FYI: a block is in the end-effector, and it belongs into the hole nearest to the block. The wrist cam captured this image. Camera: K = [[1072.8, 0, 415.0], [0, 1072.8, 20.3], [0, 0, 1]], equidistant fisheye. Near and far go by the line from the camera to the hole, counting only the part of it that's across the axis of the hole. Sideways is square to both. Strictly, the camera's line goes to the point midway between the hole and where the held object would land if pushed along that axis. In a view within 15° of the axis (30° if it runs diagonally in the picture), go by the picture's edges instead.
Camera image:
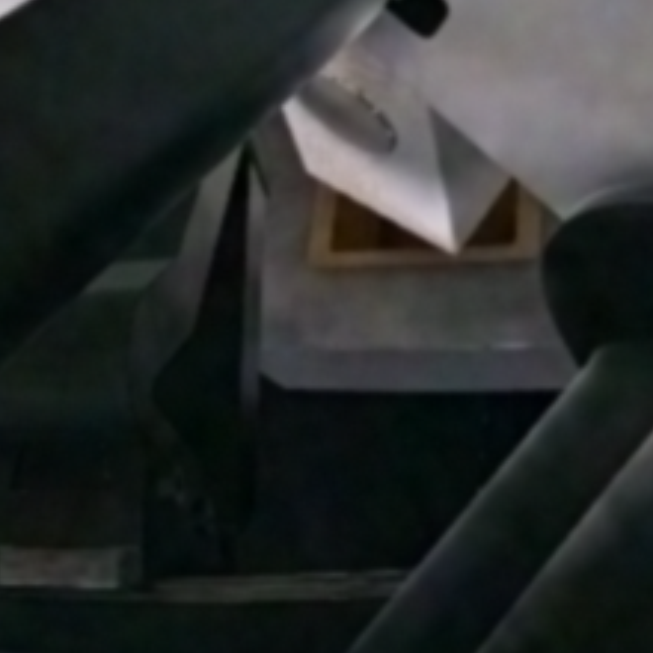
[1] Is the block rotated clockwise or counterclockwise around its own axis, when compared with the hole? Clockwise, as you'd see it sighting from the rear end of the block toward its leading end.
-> Clockwise
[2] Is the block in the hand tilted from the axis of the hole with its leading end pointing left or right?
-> Left
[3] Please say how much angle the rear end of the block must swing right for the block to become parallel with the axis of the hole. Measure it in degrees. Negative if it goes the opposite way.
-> -11.7
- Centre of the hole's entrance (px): (425, 190)
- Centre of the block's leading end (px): (411, 170)
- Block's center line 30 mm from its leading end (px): (388, 75)
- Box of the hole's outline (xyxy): [329, 127, 521, 252]
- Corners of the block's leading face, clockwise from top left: (370, 91), (519, 167), (456, 257), (305, 172)
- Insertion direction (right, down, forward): [0.32, 0.55, 0.77]
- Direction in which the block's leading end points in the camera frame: [0.12, 0.62, 0.78]
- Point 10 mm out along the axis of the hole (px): (407, 167)
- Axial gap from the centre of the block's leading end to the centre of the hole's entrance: 8.5 mm
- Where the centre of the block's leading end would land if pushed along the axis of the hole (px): (426, 190)
